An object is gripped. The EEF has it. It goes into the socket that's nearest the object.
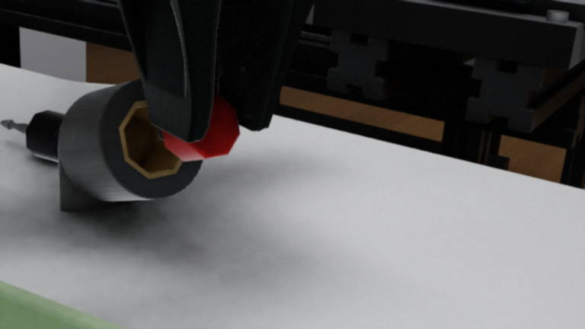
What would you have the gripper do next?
Swing the object's rear end 6° away from the viewer, pivoting on its leading end. Then push it straight in.
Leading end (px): (158, 135)
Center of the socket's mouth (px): (155, 138)
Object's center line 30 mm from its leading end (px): (205, 127)
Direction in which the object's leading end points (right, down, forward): [-0.57, 0.04, 0.82]
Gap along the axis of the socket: 2.4 mm
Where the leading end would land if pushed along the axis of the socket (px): (154, 135)
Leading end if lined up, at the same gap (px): (159, 137)
